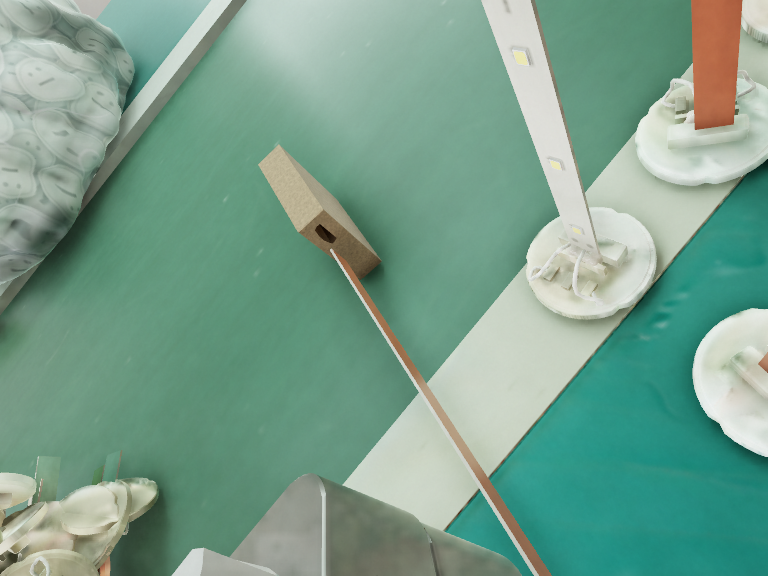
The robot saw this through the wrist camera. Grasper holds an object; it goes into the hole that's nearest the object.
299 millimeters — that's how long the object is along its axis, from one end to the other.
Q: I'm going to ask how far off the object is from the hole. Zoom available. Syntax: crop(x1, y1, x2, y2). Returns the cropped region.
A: crop(260, 190, 400, 330)
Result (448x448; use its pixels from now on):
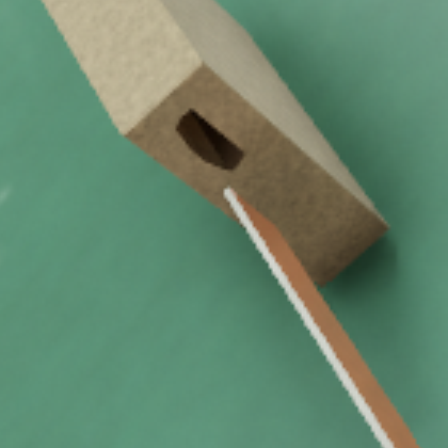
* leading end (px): (249, 208)
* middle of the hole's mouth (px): (208, 143)
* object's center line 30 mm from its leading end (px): (342, 363)
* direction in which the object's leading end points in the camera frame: [-0.41, -0.62, 0.67]
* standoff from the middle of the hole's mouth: 11 mm
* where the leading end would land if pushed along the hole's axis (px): (217, 159)
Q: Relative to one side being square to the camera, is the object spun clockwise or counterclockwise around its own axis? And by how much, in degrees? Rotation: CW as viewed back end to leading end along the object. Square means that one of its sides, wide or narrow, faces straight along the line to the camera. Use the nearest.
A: counterclockwise, 15°
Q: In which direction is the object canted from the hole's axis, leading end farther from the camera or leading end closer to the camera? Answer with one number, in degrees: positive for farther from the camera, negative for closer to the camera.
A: 5
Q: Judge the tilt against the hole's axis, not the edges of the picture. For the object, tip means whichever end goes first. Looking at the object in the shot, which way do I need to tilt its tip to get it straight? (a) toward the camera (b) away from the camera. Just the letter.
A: a
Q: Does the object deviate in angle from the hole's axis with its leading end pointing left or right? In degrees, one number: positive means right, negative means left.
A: 1
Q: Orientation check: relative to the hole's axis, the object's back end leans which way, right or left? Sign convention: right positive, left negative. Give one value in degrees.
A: -1
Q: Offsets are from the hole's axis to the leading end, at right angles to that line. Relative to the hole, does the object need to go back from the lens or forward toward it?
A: Forward toward the lens, 3 mm.
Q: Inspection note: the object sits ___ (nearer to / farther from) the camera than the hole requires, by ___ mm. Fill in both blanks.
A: Farther from, 3 mm
